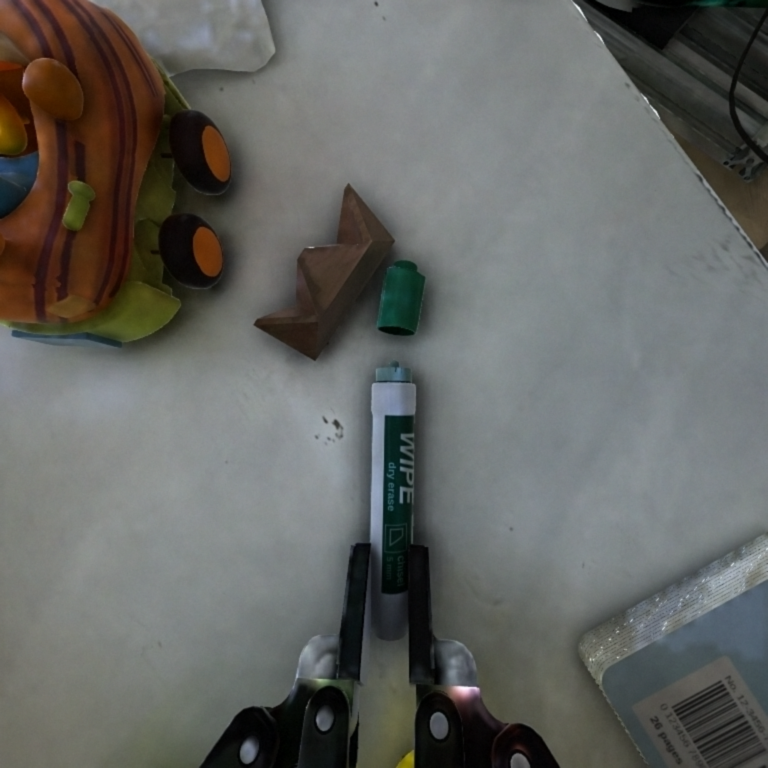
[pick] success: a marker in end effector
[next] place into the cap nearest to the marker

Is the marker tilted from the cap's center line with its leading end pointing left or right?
Left
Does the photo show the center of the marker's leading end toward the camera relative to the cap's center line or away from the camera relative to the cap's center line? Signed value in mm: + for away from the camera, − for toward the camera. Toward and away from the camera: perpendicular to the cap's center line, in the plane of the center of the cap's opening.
-1.7
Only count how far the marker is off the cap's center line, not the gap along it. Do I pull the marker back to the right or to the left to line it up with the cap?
left
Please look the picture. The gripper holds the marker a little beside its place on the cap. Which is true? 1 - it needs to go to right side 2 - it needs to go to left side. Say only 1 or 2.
2
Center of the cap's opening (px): [396, 331]
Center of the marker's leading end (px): [394, 359]
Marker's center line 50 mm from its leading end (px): [392, 487]
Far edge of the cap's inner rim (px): [395, 334]
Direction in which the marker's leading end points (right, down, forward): [0.02, -1.00, 0.05]
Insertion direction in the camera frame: [0.14, -0.99, 0.05]
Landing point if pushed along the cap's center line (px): [398, 330]
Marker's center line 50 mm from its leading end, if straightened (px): [377, 486]
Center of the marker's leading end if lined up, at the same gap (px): [392, 360]
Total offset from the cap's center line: 1.9 mm
